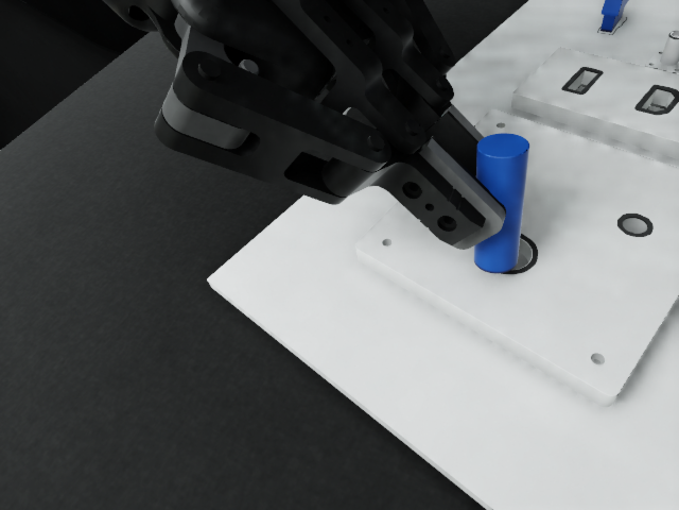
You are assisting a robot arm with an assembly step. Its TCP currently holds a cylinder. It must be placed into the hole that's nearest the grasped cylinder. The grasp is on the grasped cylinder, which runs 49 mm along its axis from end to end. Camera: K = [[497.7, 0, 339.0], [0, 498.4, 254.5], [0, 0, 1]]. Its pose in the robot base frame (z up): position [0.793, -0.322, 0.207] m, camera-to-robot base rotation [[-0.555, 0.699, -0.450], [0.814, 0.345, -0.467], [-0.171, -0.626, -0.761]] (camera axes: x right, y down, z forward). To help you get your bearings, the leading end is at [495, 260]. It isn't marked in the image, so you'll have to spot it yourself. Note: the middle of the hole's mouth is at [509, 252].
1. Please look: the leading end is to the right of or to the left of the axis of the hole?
left
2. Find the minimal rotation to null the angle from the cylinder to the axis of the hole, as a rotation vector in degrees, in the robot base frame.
[-5, 9, 0]
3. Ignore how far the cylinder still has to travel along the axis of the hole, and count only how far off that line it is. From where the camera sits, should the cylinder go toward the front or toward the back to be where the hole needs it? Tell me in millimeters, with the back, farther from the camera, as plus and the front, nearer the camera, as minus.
+7.3 mm
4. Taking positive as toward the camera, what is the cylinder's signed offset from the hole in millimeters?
+7.3 mm
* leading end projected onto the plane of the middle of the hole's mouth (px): [494, 265]
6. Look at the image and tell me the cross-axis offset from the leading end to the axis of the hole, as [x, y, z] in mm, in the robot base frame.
[-8.4, 2.2, 0.0]
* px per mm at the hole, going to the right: 2.7
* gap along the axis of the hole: 3.4 mm
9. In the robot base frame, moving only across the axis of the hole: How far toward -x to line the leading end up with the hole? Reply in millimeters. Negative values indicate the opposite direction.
+8.4
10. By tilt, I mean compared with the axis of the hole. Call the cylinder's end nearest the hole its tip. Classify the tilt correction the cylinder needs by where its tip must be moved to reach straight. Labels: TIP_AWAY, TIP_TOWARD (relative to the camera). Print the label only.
TIP_AWAY
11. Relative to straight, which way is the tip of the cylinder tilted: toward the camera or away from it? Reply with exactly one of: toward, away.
toward
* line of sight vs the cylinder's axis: 49°
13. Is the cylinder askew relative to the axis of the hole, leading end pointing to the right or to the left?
right
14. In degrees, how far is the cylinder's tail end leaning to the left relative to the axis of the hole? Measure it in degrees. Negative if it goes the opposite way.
+2
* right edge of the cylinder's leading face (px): [517, 262]
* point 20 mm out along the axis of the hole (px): [513, 217]
